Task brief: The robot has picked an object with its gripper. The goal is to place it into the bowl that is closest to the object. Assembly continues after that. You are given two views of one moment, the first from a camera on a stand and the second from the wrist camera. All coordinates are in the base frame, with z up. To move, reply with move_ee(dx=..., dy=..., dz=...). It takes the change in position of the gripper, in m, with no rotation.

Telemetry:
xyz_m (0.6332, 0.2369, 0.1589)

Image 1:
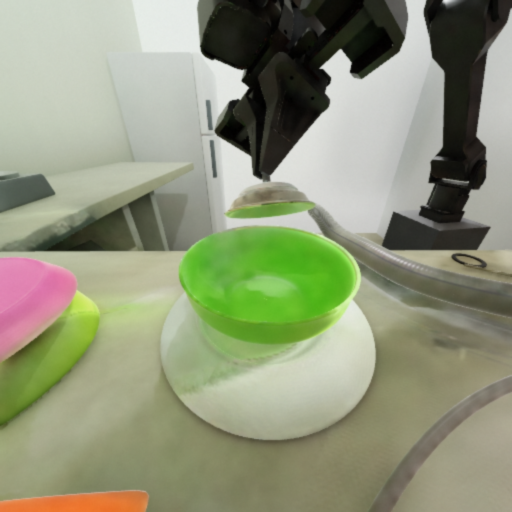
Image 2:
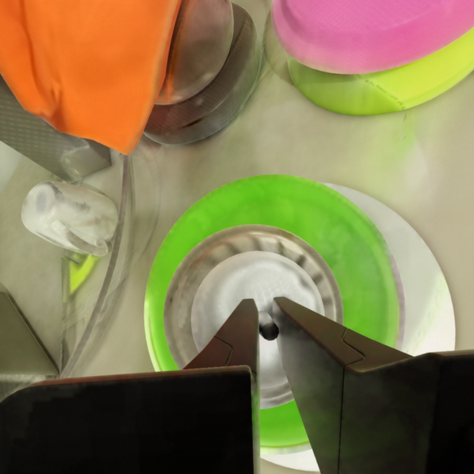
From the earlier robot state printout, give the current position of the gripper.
(0.6332, 0.2369, 0.1589)
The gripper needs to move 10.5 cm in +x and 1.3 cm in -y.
move_ee(dx=0.1050, dy=-0.0130, dz=0.0000)
